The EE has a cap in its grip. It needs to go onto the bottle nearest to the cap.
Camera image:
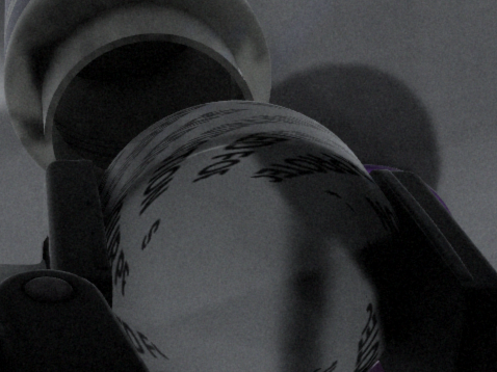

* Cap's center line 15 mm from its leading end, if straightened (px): [248, 290]
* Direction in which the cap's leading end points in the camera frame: [0.02, -0.27, 0.96]
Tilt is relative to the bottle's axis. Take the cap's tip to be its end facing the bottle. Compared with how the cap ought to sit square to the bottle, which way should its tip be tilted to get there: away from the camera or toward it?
Toward it
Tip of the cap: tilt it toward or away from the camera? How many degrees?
Toward, 4°
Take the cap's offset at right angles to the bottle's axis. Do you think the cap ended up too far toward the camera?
No
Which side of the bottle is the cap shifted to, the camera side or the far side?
The far side, 5.4 mm.
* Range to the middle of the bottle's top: 19.2 cm
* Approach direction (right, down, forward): [0.01, -0.34, 0.94]
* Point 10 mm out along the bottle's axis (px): [158, 160]
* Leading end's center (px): [228, 232]
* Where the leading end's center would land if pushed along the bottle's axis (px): [200, 151]
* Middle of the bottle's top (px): [151, 133]
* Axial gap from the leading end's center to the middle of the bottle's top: 26.3 mm
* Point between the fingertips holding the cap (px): [223, 224]
